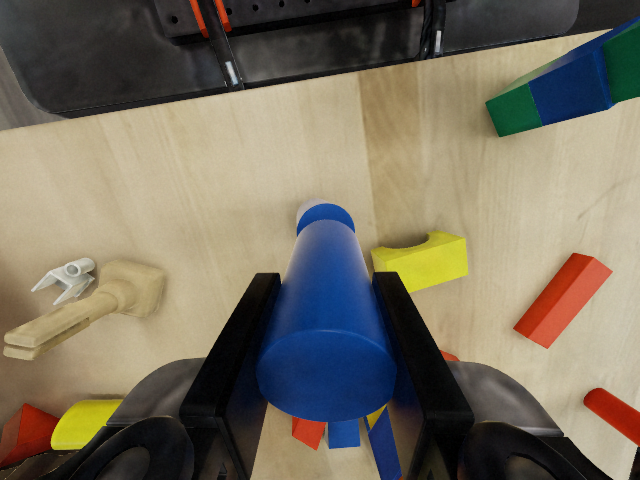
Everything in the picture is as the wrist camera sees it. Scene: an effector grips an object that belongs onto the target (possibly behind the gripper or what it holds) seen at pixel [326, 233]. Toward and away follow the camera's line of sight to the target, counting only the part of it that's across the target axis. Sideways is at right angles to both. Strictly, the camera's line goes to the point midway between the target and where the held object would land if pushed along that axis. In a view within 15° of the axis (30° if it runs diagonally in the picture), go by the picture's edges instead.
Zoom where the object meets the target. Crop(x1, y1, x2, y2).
crop(180, 170, 430, 420)
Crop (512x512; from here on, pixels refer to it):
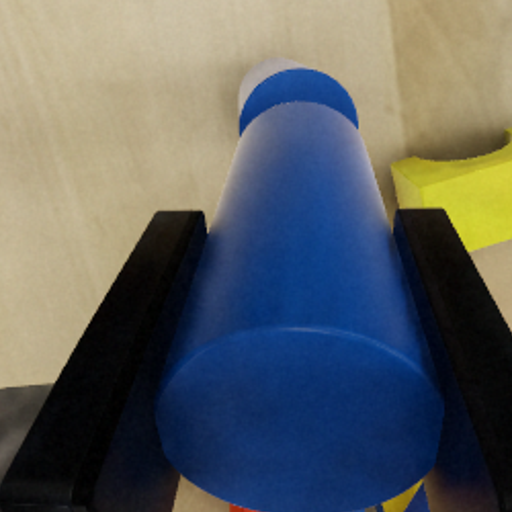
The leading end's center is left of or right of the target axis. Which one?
Left
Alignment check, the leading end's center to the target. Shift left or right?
Right
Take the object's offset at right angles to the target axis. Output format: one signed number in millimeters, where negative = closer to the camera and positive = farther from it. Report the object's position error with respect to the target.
4
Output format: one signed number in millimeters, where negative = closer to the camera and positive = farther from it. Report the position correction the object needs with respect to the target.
-4
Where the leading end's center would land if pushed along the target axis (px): (295, 152)
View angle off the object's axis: 27°
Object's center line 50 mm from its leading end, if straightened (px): (363, 286)
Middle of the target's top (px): (299, 130)
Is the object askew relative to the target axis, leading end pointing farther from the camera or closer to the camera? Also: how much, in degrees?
Closer, 6°
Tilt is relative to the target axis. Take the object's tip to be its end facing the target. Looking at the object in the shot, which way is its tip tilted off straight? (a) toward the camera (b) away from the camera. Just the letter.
a
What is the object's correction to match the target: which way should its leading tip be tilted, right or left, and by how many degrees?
Left, 12 degrees
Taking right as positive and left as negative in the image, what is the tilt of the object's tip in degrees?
12°
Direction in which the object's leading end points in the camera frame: [0.03, -0.41, 0.91]
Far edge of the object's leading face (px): (331, 211)
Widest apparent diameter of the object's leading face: 131 px
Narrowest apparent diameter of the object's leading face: 116 px
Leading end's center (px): (300, 162)
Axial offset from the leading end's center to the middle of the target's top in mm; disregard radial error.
Can't tell exactly from nearly end-on: probably 5 to 16 mm. A side view would settle it.
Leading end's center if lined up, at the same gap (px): (305, 138)
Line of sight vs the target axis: 14°
